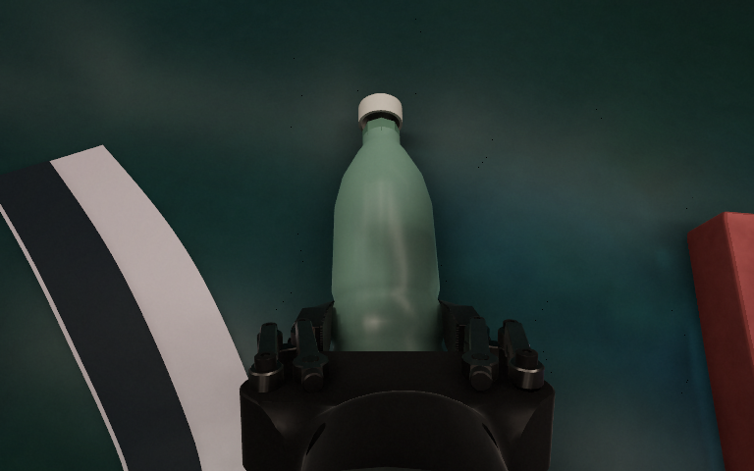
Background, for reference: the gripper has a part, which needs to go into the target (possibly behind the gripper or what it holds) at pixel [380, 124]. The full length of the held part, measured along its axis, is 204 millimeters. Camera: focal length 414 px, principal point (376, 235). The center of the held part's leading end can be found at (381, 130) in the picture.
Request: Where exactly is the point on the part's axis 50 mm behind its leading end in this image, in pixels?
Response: (382, 191)
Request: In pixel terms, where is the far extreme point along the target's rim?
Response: (380, 136)
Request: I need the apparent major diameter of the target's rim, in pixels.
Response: 38 px
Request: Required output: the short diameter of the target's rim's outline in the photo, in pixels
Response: 24 px
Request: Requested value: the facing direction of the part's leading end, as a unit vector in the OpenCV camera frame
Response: [-0.02, -0.89, 0.46]
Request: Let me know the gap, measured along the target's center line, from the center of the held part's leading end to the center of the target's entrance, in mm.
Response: 5 mm
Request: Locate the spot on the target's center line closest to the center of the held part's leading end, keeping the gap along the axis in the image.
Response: (380, 130)
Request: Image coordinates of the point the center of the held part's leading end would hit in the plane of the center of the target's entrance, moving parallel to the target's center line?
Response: (380, 125)
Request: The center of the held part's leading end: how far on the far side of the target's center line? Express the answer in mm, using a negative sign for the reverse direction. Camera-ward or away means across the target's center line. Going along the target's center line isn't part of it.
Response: 0
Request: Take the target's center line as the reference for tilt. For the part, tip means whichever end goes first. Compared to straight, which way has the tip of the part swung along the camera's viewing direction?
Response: Away from the camera
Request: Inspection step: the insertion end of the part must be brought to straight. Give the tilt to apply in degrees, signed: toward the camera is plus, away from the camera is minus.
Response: 5°
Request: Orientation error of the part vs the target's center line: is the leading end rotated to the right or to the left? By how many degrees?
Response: left, 1 deg
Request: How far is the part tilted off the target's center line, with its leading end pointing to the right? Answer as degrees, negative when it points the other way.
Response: -1
